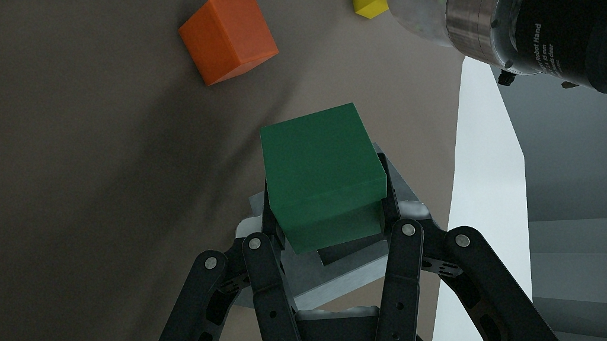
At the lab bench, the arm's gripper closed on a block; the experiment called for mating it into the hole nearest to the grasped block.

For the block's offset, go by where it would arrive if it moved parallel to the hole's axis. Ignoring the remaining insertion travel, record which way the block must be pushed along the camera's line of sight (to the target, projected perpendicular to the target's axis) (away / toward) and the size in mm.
Away, 6.8 mm
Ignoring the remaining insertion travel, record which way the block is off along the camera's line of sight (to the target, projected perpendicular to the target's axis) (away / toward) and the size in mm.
Toward, 6.8 mm
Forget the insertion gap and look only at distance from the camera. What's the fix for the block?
Move it away from the camera.
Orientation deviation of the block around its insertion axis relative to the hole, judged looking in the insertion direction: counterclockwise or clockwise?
clockwise
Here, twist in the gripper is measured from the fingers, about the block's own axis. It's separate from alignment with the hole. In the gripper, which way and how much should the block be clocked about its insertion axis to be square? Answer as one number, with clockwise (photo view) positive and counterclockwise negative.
9°
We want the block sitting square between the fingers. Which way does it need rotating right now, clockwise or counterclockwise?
It needs rotating clockwise, by 9°.
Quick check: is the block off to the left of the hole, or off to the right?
It's off to the left.
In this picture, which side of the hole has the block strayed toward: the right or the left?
It has strayed toward the left.
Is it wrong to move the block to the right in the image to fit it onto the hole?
No
